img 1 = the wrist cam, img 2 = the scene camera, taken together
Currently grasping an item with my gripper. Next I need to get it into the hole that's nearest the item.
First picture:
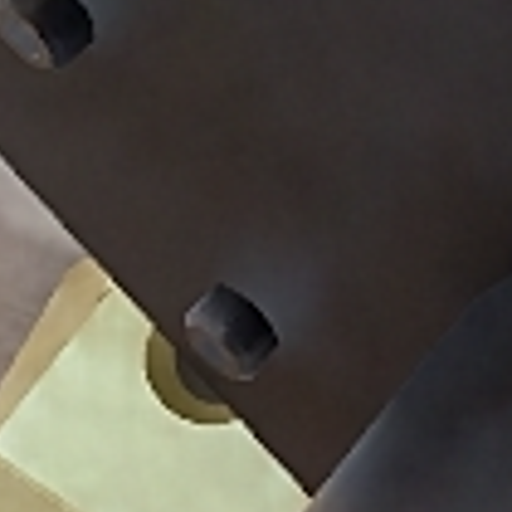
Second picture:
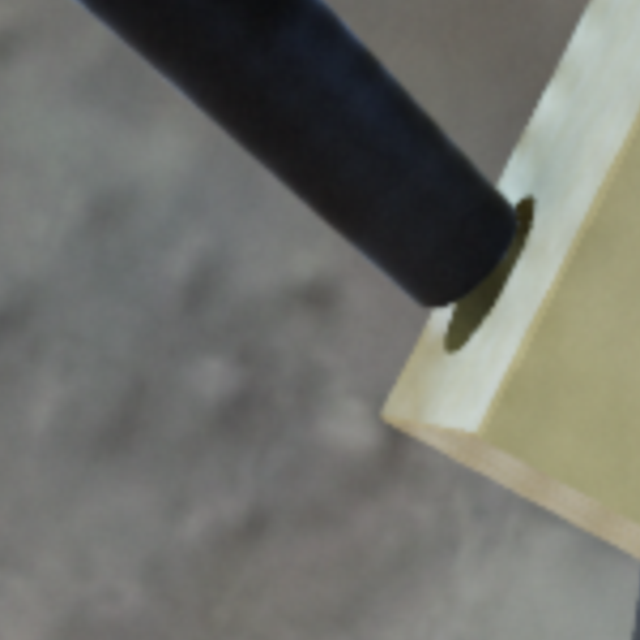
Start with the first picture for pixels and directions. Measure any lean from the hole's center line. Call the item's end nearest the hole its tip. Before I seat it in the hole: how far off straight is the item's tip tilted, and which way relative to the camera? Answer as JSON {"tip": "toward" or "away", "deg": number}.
{"tip": "away", "deg": 12.3}

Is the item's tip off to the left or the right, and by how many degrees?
The left, 13.3°
